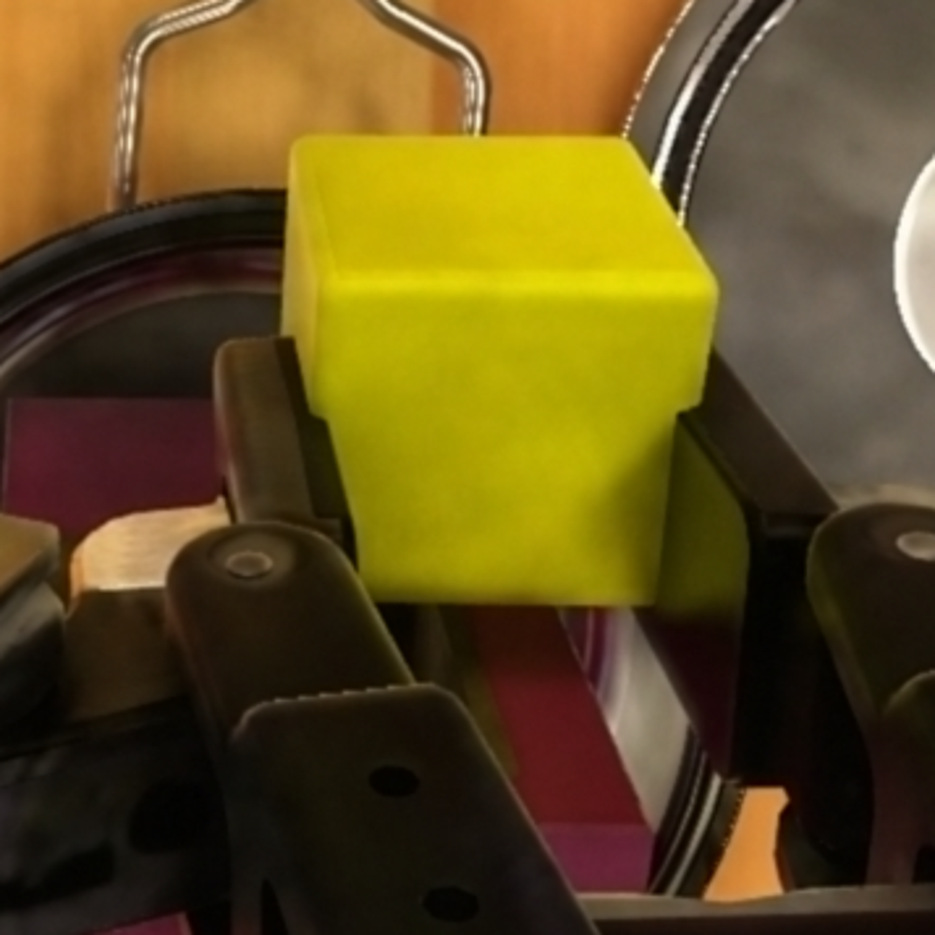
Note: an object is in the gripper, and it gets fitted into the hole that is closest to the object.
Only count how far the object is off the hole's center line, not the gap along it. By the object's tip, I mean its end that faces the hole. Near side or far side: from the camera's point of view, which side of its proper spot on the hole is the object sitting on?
Far side

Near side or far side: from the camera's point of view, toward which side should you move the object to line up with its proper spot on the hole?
Near side

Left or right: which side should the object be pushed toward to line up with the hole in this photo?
left

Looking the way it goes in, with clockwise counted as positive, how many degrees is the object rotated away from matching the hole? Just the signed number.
+2

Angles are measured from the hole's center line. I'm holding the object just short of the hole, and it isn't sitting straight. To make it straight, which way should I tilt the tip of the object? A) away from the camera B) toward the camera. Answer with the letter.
B

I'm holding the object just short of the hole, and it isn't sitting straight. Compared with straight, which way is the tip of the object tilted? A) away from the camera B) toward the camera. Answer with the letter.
A

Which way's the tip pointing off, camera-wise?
Away from the camera.
